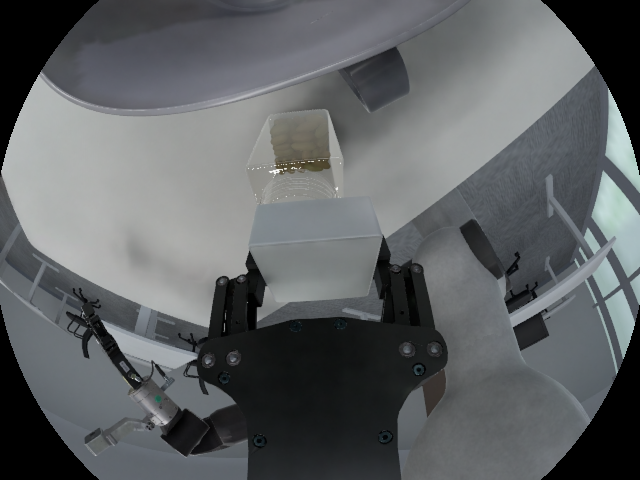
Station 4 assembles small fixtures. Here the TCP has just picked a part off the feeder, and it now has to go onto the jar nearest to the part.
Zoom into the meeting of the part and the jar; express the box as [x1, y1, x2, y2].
[200, 120, 430, 350]
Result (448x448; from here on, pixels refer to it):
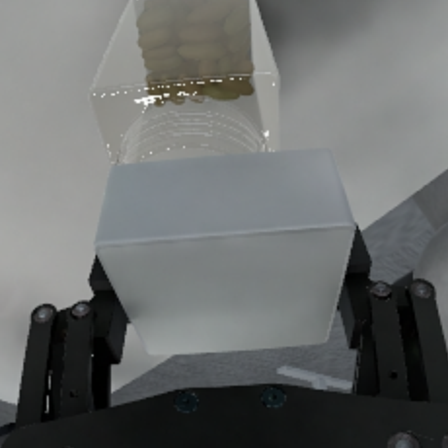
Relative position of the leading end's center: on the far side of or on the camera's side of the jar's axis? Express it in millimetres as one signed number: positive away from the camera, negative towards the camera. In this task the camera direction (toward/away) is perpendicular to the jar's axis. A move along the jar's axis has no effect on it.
6.6
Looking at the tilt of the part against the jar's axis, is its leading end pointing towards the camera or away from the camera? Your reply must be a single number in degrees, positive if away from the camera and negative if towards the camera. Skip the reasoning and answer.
0
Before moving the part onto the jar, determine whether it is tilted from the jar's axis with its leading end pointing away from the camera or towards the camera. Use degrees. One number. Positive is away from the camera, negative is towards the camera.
0
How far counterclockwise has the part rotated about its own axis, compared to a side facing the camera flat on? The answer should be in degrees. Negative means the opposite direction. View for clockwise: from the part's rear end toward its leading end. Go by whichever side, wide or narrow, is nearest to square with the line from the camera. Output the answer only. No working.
2
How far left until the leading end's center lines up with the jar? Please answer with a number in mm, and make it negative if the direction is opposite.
10.4
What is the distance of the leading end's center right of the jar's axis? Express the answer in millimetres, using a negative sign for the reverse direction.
10.4
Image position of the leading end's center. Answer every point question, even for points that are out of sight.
(227,229)
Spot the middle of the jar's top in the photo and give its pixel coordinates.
(191,207)
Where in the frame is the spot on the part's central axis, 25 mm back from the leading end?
(231,303)
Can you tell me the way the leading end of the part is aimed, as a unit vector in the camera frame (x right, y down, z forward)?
[-0.05, -0.76, 0.65]
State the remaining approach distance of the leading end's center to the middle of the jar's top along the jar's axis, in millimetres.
3.2 mm
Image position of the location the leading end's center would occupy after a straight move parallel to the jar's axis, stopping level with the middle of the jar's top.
(227,221)
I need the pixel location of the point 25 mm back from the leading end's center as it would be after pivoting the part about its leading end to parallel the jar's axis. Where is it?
(232,303)
